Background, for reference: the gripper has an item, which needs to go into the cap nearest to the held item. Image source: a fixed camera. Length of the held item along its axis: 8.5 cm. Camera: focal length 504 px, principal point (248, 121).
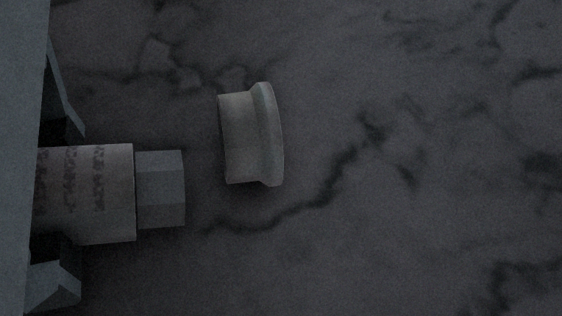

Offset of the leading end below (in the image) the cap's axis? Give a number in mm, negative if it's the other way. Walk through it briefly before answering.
Leading end at (181, 187), cap at (221, 139)
Gap along the axis ≈ 14.1 mm
Pushed straight in, it lands at (227, 181)
Its miss has a component of 42.9 px toward the bottom of the picture
Scale that way ≈ 3.19 px/mm
Offset = 42.9 / 3.19 = 13.4 mm
Answer: +13.4

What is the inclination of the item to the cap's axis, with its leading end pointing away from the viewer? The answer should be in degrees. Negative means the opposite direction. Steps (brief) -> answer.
If it were straight, the item would be seen about 92° from end-on
It's seen about 85° from end-on
Its tail end leans 92 - 85 = 7° toward the viewer, so its leading end points away from the viewer
Answer: +7

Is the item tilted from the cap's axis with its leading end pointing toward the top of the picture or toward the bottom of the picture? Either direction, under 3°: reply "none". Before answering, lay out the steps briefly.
Leading end at (181, 187)
30 mm back along its center line: (77, 195)
If it were straight, that would be at (80, 200)
The difference has a component of 6.6 px toward the top of the picture
At about 3.43 px/mm, that's 6.6 / 3.43 = 1.9 mm
Its tail end leans asin(1.9 / 30) = 4° that way, so its leading end points toward the bottom of the picture
Answer: down
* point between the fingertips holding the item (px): (61, 215)
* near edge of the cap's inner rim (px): (223, 137)
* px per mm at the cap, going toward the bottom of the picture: 3.1
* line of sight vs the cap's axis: 87°
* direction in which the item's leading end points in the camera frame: [0.97, -0.04, 0.22]
